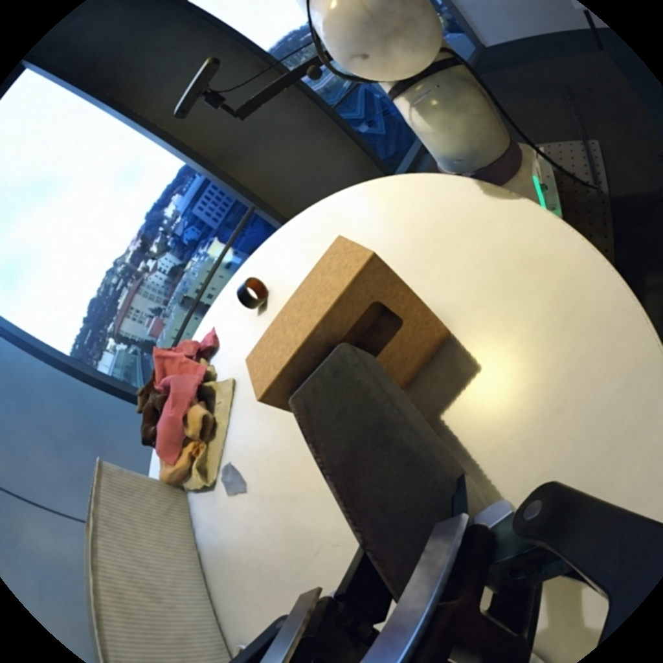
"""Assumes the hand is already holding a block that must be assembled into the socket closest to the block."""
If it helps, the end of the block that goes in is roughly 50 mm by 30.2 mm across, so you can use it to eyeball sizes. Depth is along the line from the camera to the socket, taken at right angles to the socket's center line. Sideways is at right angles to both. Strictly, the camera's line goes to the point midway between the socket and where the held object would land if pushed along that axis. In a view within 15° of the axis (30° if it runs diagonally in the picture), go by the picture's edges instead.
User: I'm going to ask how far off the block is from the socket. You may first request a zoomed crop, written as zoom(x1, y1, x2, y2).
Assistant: zoom(190, 270, 520, 600)
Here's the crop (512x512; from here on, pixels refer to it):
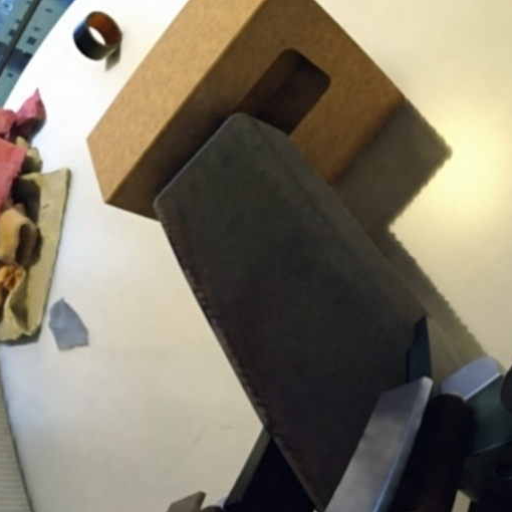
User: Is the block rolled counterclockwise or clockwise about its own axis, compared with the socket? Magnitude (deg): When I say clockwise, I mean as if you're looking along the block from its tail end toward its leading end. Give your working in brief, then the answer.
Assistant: Across its leading end, its midline runs from [177, 207] to [257, 119]
Matched to the socket, that would run from [176, 206] to [258, 119]
So it's rolled about 2° counterclockwise
Answer: 2 deg counterclockwise
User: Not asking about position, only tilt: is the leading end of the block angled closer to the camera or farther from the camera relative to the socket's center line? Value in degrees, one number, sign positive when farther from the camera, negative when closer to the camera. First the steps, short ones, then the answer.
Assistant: Leading end at [215, 165]
50 mm back along its center line: [284, 277]
If it were straight, that would be at [282, 267]
The difference has a component of 10.0 px farther from the camera
At about 1.6 px/mm, that's 10.0 / 1.6 = 6.2 mm
Its tail end leans asin(6.2 / 50) = 7° that way, so its leading end points closer to the camera
Answer: -7
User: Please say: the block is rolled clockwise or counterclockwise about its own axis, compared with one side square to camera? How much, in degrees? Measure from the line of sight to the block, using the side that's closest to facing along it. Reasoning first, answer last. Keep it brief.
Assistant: Across its leading end, its midline runs from [177, 207] to [257, 119]
Square to the camera, that would run from [161, 197] to [269, 132]
So it's rolled about 27° counterclockwise
Answer: 27 deg counterclockwise
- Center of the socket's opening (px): [269, 115]
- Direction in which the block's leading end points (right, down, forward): [-0.42, -0.58, 0.70]
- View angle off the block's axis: 53 deg
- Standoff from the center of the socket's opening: 4.4 mm
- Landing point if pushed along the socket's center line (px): [211, 158]
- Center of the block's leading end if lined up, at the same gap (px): [275, 121]
